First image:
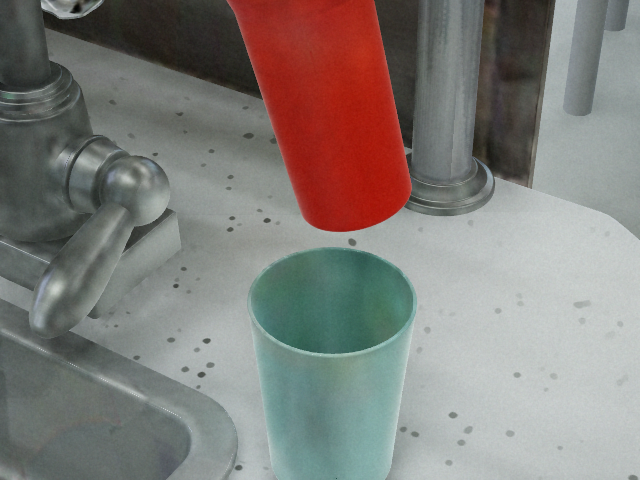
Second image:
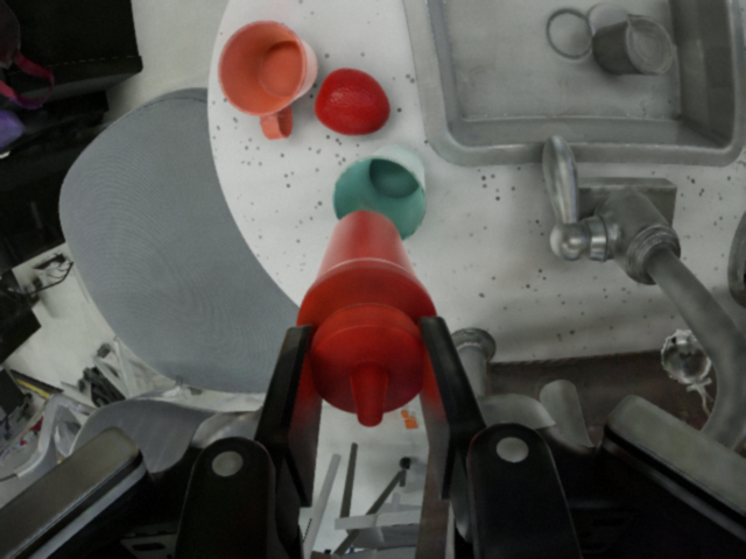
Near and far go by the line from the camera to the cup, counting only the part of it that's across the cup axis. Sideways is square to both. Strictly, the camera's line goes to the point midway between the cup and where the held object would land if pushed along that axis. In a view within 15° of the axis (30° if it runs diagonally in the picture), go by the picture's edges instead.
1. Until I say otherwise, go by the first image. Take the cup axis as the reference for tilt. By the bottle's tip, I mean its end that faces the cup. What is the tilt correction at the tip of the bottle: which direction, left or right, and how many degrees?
Left, 14°
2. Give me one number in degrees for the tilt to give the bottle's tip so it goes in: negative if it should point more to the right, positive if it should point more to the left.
+14°
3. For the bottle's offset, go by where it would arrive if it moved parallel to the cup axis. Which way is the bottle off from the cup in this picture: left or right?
right
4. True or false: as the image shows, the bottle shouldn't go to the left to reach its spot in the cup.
False
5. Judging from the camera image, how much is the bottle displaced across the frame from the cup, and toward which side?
6.5 mm toward the right
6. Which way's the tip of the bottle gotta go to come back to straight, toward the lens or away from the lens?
Away
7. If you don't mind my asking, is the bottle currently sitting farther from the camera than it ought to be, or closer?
farther
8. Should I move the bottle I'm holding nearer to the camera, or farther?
I should move it nearer.
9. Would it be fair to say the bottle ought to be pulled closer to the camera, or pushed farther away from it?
pulled
